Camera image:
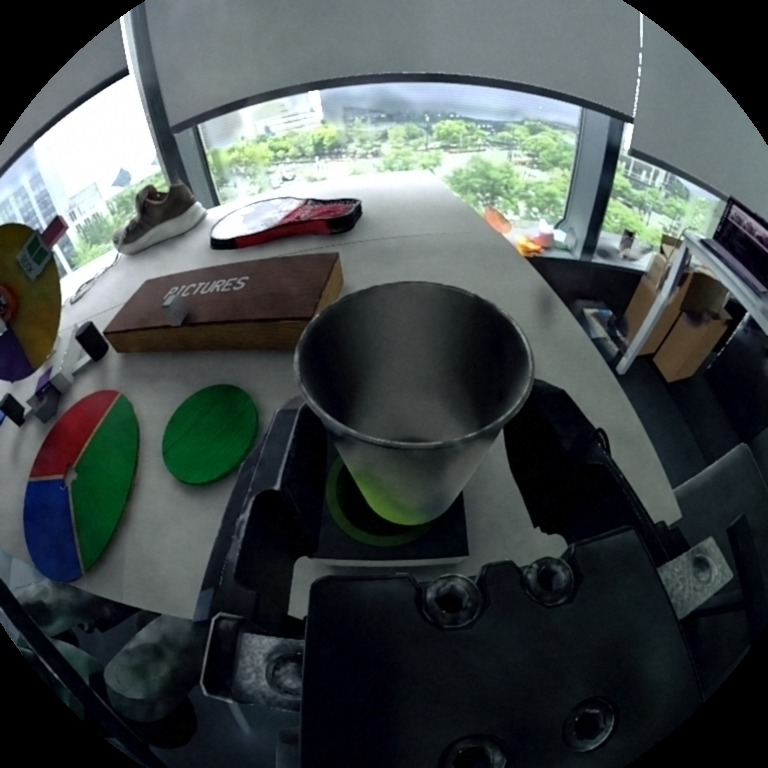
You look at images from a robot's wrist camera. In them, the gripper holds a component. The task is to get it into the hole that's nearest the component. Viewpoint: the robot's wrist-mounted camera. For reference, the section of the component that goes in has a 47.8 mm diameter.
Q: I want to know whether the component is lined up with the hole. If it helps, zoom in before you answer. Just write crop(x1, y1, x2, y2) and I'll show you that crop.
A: crop(280, 270, 580, 570)
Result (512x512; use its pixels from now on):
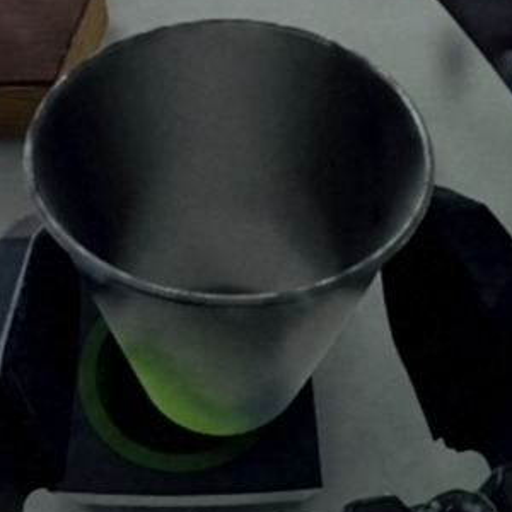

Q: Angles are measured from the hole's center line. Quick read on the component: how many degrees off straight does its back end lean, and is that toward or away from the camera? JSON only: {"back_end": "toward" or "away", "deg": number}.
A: {"back_end": "away", "deg": 3}

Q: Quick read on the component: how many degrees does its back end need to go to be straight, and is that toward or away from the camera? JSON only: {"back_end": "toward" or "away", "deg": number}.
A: {"back_end": "toward", "deg": 3}

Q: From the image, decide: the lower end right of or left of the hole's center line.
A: Right
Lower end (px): [222, 357]
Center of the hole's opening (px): [181, 368]
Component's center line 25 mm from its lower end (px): [224, 313]
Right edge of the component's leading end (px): [303, 349]
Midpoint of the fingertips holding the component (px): [221, 210]
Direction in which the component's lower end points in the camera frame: [0.05, 0.66, 0.75]
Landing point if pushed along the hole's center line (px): [222, 366]
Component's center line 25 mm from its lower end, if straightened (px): [223, 319]
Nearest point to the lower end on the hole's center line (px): [179, 359]
